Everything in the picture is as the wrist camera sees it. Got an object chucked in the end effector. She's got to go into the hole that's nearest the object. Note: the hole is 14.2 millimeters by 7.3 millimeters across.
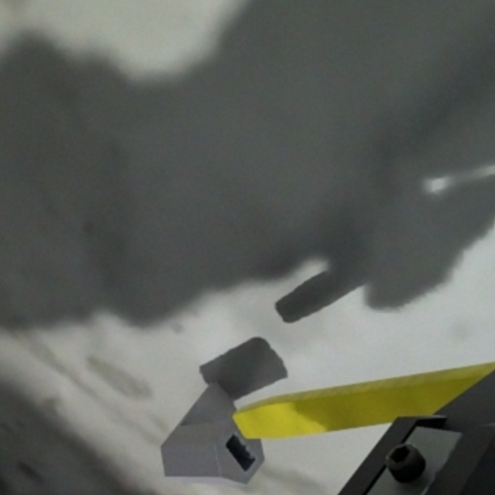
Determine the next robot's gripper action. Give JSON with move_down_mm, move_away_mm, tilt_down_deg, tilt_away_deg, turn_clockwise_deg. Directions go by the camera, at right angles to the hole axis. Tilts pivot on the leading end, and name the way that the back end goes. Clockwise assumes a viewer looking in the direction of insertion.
{"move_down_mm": 10.2, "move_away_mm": 10.8, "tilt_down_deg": 1, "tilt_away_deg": 1, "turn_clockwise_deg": -7}

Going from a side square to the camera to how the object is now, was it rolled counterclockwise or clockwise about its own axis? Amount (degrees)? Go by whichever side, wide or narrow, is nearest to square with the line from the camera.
counterclockwise, 29°

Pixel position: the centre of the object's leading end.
[242, 422]

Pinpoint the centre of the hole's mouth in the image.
[240, 451]

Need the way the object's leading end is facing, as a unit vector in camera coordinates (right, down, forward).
[-0.67, 0.28, 0.69]

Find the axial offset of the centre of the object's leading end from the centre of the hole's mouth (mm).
16.7 mm

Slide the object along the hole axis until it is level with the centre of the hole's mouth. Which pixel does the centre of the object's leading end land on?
[216, 425]
